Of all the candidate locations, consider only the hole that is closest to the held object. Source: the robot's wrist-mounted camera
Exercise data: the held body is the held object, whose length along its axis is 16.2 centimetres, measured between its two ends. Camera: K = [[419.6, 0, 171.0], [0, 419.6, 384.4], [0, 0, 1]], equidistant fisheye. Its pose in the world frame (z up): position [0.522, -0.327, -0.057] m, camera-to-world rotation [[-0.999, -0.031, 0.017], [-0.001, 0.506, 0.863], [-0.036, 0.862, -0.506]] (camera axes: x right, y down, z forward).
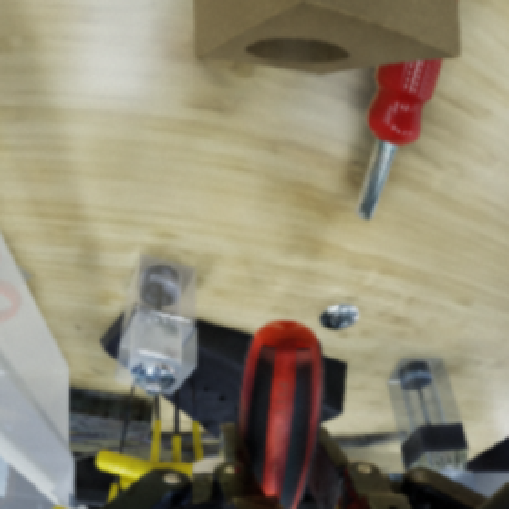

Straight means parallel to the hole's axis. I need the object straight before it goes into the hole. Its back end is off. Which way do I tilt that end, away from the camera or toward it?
Away from the camera.
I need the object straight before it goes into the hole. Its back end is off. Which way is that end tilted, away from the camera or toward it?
Toward the camera.
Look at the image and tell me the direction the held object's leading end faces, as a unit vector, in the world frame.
[0.05, -0.81, -0.58]
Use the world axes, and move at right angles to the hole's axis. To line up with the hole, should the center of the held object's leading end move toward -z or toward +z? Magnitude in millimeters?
-z, 4.3 mm
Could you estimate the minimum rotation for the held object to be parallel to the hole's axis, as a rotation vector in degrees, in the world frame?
[-7, 0, 0]
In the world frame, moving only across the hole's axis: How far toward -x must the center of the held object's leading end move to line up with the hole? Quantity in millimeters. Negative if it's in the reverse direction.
1.3
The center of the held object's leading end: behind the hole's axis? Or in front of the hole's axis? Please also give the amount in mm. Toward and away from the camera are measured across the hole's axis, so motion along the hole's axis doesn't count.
Unclear from this view: somewhere between 9.0 mm in front and 2.0 mm behind. A closer look or another angle would help.
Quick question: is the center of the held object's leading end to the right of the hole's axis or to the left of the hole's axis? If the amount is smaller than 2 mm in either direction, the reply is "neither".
neither
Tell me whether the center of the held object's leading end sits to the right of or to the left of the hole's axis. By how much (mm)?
left, 0.1 mm
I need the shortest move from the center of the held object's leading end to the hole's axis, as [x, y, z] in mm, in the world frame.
[-1.3, 2.3, -4.3]
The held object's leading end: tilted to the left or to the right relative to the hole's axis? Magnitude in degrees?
left, 2°
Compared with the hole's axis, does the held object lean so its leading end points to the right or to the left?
left
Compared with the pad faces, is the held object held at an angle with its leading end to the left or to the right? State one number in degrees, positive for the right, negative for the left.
-2
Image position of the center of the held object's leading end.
(287, 324)
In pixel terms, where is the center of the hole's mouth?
(297, 51)
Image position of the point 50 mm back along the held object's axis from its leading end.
(275, 450)
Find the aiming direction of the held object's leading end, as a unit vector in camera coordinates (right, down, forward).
[-0.03, -0.91, -0.41]
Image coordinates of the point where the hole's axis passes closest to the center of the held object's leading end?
(287, 319)
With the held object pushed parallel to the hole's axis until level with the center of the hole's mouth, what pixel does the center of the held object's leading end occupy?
(297, 47)
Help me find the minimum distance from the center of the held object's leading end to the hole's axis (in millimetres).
5.0 mm
